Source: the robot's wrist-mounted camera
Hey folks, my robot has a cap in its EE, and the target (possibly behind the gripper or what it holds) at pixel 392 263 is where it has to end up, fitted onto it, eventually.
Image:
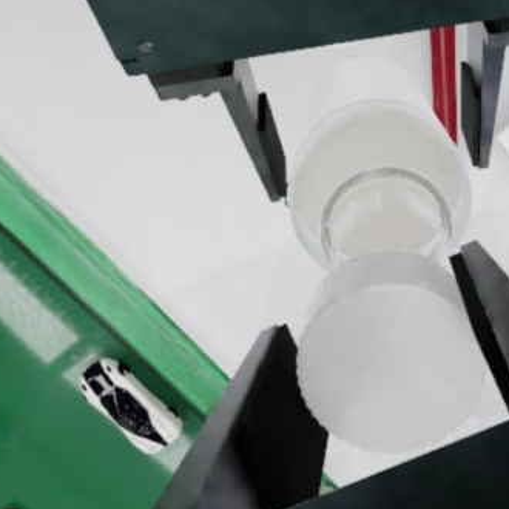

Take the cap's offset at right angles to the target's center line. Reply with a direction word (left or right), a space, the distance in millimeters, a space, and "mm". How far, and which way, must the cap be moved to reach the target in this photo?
right 3 mm
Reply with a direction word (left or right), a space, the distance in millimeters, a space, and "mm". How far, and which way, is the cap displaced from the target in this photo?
left 3 mm
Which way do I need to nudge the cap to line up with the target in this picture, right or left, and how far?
Right, 3 mm
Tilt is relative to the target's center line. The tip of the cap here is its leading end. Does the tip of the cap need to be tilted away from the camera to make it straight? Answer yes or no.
no
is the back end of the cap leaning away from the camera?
no
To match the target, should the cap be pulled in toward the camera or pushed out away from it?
Pulled in
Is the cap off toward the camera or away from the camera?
away from the camera
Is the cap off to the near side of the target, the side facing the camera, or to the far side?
far
